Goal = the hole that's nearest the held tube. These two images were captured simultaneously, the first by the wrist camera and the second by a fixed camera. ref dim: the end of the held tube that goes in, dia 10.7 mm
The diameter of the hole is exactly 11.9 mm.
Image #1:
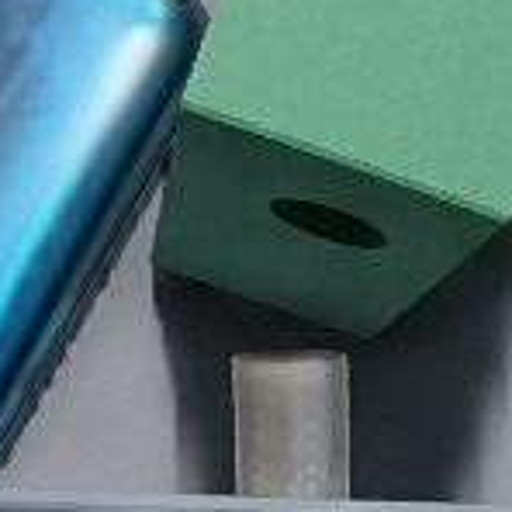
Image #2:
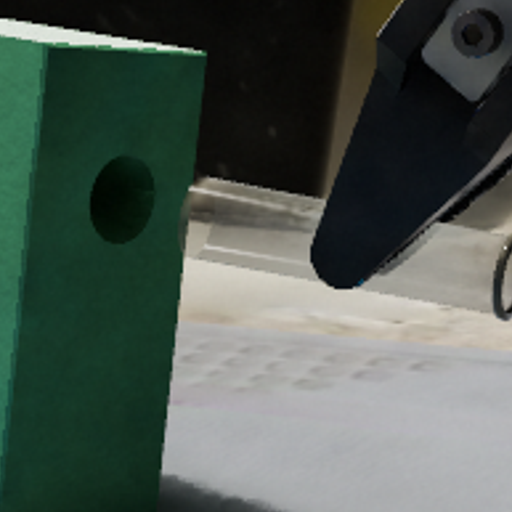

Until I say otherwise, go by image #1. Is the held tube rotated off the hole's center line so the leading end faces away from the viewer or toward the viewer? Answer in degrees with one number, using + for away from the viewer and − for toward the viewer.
-3
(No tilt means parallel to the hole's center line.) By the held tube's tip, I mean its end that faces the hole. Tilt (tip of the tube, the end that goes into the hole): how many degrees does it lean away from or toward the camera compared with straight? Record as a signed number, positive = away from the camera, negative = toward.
-3°
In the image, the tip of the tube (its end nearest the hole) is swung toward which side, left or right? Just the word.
left
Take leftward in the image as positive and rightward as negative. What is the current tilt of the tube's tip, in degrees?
20°
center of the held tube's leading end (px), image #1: (290, 356)
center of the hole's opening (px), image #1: (328, 224)
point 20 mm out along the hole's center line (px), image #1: (263, 419)
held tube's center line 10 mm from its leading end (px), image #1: (292, 462)
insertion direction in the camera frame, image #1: [0.32, -0.94, 0.12]
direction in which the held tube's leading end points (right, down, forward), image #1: [-0.02, -1.00, 0.08]
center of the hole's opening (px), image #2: (122, 199)
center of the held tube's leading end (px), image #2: (196, 217)
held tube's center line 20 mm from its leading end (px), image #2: (337, 243)
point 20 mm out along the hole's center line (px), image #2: (230, 222)
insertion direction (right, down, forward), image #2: [-0.75, -0.16, 0.64]
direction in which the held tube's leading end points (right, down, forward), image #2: [-0.92, -0.17, 0.35]
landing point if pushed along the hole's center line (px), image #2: (125, 201)
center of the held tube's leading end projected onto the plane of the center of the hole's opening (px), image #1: (332, 226)
